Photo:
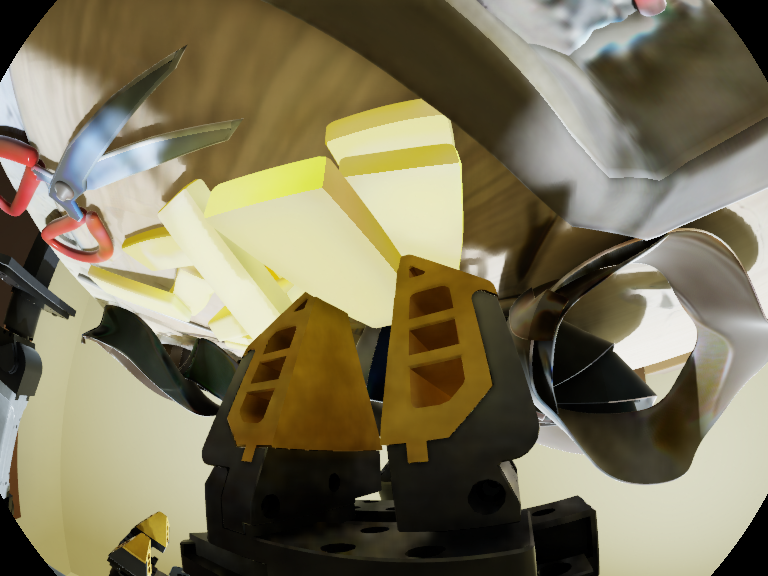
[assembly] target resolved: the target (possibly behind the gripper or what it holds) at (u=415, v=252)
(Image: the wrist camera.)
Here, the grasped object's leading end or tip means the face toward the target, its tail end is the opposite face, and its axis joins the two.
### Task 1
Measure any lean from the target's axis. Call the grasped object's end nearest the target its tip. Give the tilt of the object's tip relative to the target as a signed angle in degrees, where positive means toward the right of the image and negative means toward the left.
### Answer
-9.9°
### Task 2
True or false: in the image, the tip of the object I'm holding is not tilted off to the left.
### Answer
False
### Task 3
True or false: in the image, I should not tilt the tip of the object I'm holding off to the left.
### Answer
True
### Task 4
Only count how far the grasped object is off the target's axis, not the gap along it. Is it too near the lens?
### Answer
Yes
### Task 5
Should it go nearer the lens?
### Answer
No
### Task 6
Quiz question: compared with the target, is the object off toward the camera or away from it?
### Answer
Toward it
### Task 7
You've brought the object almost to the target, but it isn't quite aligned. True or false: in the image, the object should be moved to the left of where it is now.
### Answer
False
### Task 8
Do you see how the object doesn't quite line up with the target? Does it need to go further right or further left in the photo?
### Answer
It needs to go further right.
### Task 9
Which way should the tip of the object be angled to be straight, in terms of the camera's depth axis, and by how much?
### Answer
Away from the camera, 1.7°
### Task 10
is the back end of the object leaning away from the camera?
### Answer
yes
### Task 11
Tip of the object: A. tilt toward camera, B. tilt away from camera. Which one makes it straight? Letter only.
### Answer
B
